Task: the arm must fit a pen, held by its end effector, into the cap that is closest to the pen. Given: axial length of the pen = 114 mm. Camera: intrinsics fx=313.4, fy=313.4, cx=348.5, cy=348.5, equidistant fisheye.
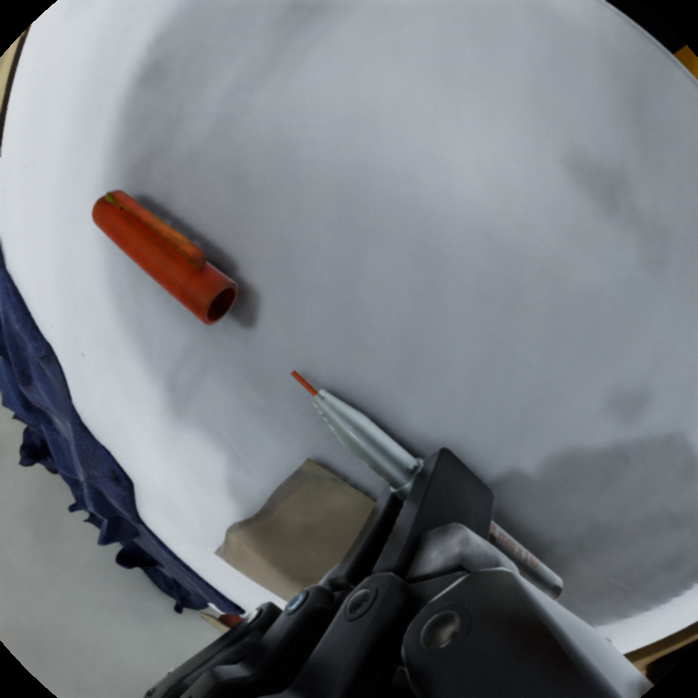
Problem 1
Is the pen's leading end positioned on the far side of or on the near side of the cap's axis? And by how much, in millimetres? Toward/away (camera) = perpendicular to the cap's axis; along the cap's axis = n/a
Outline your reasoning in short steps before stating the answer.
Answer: Leading end at (292, 372), cap at (221, 304)
Gap along the axis ≈ 22.7 mm
Pushed straight in, it lands at (224, 319)
Its miss has a component of 11.9 px to the far side
Scale that way ≈ 1.68 px/mm
Offset = 11.9 / 1.68 = 7.1 mm
=> 7.1 mm to the far side
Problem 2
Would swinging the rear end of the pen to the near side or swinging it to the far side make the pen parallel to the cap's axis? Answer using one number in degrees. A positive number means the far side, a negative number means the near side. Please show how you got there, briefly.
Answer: If it were straight, the pen would be seen about 81° from end-on
It's seen about 81° from end-on
Its rear end leans 81 - 81 = 0°
=> 0
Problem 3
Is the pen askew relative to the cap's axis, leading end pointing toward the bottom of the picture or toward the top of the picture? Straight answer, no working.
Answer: Up
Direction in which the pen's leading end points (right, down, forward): [-0.73, -0.67, 0.07]
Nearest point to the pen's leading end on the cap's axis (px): (295, 360)
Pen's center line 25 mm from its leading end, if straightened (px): (375, 431)
